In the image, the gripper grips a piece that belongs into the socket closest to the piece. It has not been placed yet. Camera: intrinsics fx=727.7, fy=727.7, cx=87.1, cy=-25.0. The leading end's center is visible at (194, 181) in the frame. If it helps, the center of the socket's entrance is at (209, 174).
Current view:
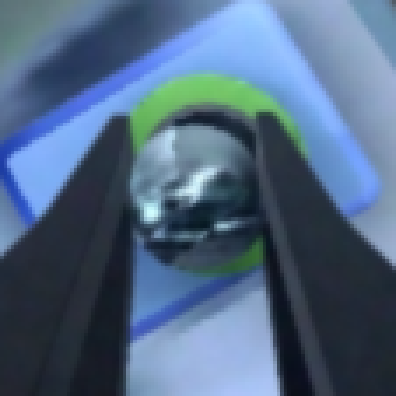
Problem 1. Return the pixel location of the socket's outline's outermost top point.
(208, 111)
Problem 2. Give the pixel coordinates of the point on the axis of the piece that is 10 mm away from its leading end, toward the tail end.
(194, 213)
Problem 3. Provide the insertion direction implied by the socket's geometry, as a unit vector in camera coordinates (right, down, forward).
[0.13, 0.10, 0.99]
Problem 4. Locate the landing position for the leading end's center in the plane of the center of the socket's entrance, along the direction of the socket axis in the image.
(194, 171)
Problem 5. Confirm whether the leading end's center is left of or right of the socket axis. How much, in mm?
3.0 mm left
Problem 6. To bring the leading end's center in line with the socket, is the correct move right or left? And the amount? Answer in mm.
3.0 mm right
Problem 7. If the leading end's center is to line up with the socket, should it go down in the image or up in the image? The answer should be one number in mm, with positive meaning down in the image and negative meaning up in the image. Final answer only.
0.4
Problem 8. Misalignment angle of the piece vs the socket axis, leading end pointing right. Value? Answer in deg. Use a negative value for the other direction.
1
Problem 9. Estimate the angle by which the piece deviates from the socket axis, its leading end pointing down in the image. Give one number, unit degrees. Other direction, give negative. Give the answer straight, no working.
-20
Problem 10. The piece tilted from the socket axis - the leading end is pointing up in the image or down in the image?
Up
